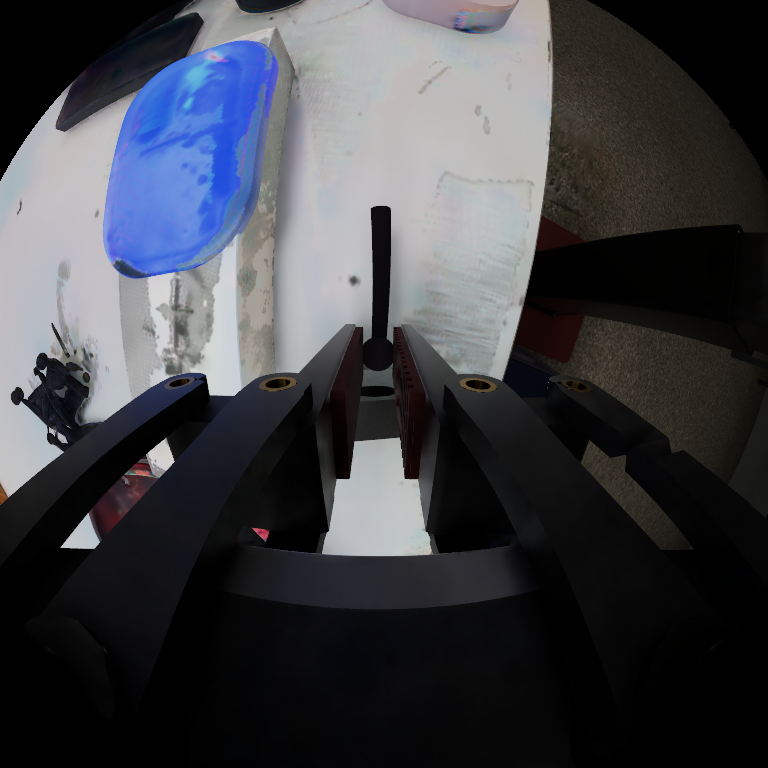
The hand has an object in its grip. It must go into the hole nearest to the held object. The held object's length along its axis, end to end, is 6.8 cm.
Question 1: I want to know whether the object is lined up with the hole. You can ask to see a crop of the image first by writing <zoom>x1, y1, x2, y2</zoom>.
<zoom>280, 240, 470, 430</zoom>
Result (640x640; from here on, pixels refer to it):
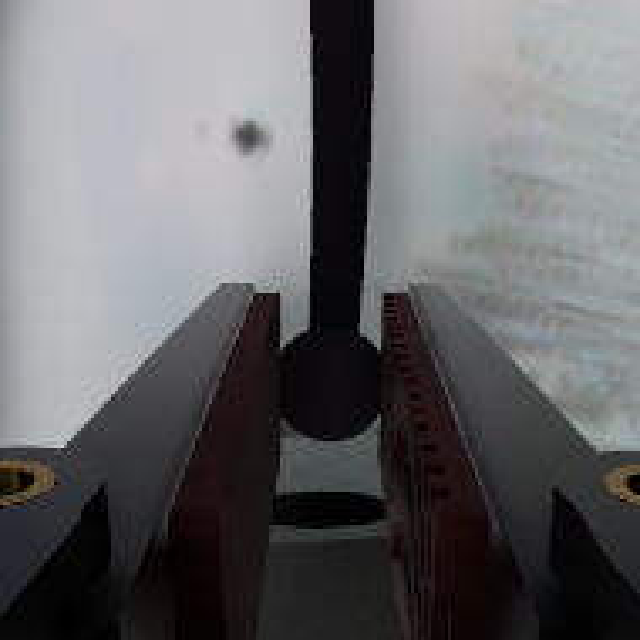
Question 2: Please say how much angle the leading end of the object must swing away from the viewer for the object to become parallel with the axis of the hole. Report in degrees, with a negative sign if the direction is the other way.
-1
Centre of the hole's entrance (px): x=320, y=508
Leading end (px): x=330, y=441
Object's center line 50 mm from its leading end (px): x=331, y=31
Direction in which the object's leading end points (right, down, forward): [-0.01, 0.95, 0.31]
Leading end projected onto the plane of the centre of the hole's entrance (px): x=331, y=514
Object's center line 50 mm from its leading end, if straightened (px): x=325, y=32
